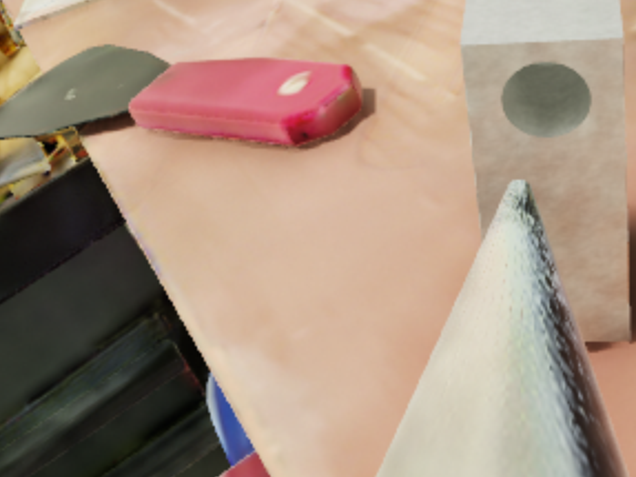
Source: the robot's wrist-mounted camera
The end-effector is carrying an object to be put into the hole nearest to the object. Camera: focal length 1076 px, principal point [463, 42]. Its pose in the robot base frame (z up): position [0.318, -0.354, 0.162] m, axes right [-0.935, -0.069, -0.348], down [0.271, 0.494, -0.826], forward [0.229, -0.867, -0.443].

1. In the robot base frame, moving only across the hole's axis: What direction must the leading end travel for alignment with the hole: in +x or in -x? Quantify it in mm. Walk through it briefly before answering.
Move right ≈ 4.3 mm, along [-0.94, 0.00, -0.34]
Move away from the camera ≈ -4.3 mm, along [0.34, 0.00, -0.94]
x: 4.3 × -0.94 + -4.3 × 0.34 = -5.5 mm
Final answer: 5.5 mm -x
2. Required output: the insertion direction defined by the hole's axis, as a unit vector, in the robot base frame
[0.00, -1.00, 0.00]
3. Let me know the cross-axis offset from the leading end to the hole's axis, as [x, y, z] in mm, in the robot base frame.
[-5.4, 0.0, 2.6]
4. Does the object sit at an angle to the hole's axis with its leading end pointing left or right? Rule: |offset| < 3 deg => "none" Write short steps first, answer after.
Leading end at [520, 182]
30 mm back along its center line: [514, 305]
If it were straight, that would be at [515, 308]
The difference has a component of 1.1 px left
At about 6.95 px/mm, that's 1.1 / 6.95 = 0.2 mm
Its back end leans asin(0.2 / 30) = 0° that way
Final answer: none
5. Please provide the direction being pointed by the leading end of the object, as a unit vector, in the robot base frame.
[0.00, -1.00, -0.02]
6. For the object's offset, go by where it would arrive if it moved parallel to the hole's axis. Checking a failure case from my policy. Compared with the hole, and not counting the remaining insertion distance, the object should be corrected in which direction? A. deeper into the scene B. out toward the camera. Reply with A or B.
B
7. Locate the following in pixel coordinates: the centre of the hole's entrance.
[546, 100]
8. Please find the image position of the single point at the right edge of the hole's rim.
[591, 101]
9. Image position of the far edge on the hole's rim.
[545, 137]
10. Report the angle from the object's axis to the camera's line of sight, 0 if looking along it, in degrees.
36
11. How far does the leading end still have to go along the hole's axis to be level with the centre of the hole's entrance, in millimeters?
19.0 mm
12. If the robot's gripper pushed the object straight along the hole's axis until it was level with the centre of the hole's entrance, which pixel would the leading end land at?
[522, 119]
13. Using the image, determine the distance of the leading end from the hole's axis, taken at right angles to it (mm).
6.0
